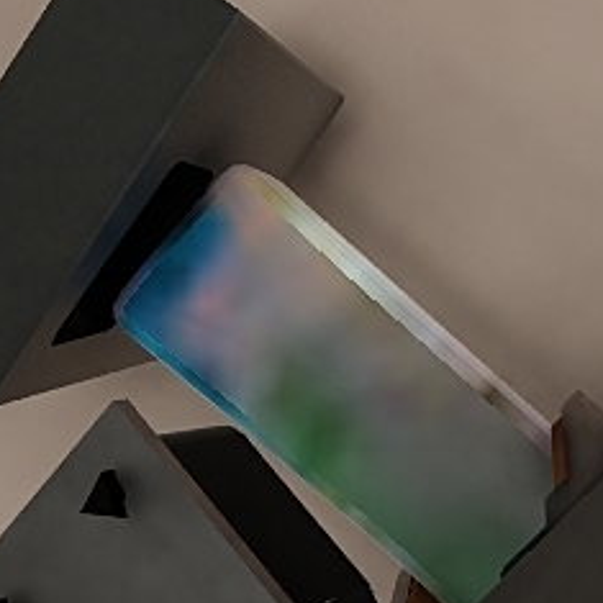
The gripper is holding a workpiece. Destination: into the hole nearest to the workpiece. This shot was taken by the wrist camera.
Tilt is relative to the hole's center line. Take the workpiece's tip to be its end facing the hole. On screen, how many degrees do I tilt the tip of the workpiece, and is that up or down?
6°, down

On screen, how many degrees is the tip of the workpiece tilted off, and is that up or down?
6°, up

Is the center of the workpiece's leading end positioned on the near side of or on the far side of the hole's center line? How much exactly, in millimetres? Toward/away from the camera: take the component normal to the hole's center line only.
7.9 mm to the far side

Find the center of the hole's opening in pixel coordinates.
(137, 253)

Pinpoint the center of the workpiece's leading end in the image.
(186, 233)

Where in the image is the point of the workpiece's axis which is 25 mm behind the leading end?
(308, 339)

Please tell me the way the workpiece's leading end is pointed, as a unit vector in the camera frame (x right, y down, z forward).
[-0.76, -0.65, 0.08]

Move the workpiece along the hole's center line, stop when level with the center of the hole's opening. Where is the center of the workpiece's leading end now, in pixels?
(174, 225)

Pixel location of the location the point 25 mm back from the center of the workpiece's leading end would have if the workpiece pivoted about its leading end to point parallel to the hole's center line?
(318, 326)

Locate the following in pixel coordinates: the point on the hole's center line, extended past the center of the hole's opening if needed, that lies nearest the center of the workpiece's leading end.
(149, 262)

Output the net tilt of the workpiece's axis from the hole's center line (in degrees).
6
